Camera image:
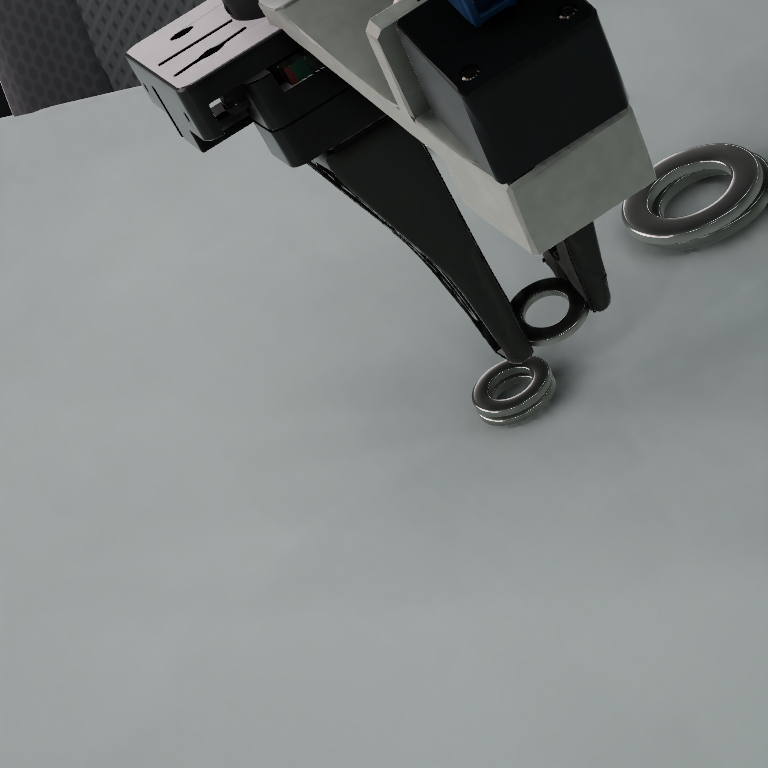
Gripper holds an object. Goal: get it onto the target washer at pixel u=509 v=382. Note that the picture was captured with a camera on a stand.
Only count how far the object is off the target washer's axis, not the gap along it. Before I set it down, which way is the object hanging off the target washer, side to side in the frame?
Right

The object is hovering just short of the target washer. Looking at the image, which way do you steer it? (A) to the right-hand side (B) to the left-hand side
B

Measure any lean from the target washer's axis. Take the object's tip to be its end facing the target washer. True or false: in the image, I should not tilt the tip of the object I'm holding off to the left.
True

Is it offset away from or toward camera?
Toward

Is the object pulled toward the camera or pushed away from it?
pulled

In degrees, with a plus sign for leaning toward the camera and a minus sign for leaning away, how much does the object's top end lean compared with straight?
+11°

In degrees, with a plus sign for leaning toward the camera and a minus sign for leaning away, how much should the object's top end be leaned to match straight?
-11°
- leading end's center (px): (548,314)
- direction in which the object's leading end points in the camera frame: [0.33, 0.64, 0.70]
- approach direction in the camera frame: [0.40, 0.74, 0.55]
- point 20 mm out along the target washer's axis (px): (476,317)
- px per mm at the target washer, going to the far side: 2.4
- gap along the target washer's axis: 16.3 mm
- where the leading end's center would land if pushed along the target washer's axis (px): (574,367)
